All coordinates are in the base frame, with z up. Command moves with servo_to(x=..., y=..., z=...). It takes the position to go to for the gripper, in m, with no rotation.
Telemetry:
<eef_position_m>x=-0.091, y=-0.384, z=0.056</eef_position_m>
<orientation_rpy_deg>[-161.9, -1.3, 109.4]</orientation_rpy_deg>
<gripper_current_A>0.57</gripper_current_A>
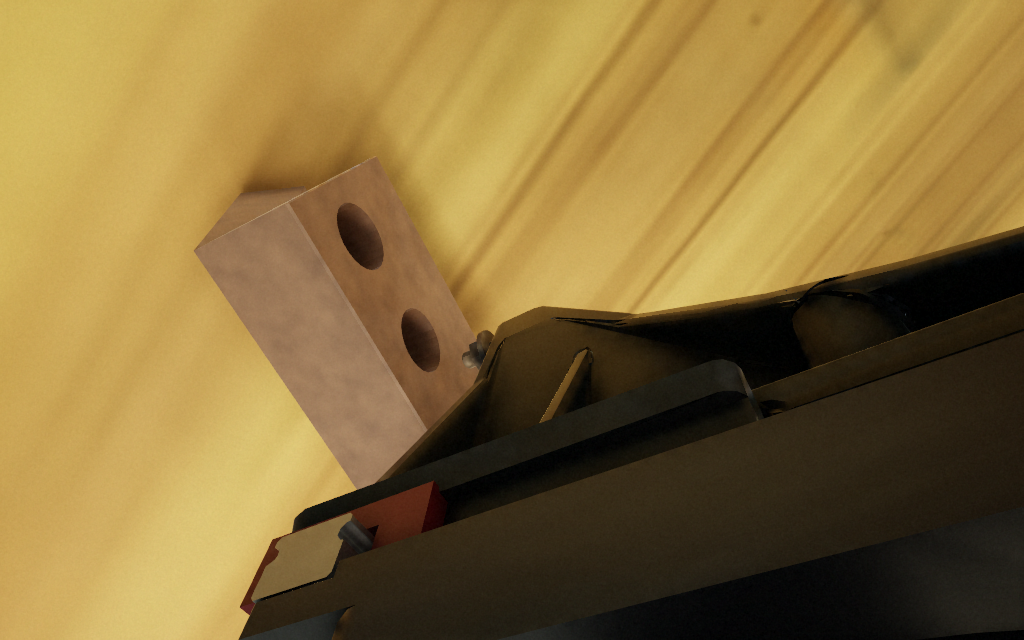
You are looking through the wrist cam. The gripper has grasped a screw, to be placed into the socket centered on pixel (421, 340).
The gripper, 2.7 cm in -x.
servo_to(x=-0.118, y=-0.384, z=0.056)
